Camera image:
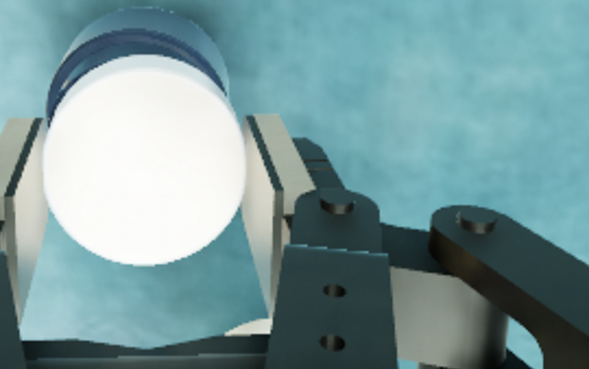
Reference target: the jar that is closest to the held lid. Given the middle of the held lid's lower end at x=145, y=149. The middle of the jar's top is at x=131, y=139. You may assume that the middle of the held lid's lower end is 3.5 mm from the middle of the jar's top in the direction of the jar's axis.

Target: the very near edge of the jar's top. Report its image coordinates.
x=149, y=61
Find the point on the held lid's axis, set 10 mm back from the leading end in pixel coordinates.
x=145, y=165
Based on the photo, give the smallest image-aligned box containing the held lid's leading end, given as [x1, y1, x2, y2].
[48, 54, 241, 239]
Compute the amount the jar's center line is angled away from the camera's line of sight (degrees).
27°
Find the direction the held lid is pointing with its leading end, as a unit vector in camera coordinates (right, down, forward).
[-0.05, -0.18, 0.98]
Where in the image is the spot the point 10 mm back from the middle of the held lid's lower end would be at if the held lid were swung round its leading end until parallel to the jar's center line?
x=140, y=172
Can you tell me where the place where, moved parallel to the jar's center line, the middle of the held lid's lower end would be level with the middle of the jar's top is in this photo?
x=146, y=141
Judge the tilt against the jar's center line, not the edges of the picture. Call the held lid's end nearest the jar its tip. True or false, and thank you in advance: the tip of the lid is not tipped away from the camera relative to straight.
False
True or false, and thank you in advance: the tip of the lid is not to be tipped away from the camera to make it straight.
True
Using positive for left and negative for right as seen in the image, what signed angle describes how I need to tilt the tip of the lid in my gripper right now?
-4°
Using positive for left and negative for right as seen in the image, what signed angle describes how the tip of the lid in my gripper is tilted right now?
4°
